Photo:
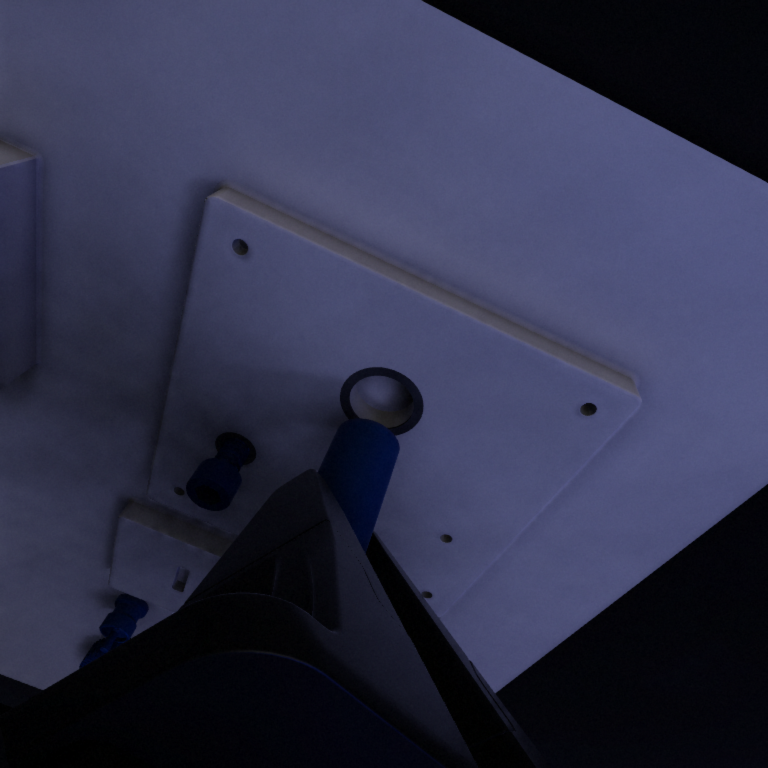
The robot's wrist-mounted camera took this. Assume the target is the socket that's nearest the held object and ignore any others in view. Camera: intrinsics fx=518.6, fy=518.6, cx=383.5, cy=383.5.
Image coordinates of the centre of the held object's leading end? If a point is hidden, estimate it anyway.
(368, 440)

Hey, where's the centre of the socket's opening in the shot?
(381, 403)

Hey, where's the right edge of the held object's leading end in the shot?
(399, 451)

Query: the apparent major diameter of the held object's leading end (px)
65 px

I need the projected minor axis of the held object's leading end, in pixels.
42 px

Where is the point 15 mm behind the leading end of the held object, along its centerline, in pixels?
(349, 488)

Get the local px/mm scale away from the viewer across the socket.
3.1

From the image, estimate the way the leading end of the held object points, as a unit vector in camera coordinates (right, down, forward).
[0.26, -0.64, 0.72]

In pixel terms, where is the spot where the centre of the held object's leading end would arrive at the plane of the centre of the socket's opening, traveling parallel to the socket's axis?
(377, 412)

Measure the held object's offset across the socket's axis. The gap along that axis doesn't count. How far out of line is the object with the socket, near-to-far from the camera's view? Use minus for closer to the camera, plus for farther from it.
+3 mm

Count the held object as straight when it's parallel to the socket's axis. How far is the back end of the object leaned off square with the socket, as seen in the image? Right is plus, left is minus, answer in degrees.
-4°

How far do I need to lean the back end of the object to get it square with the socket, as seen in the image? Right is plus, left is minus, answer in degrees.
4°

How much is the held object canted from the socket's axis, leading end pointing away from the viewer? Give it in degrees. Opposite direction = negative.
-8
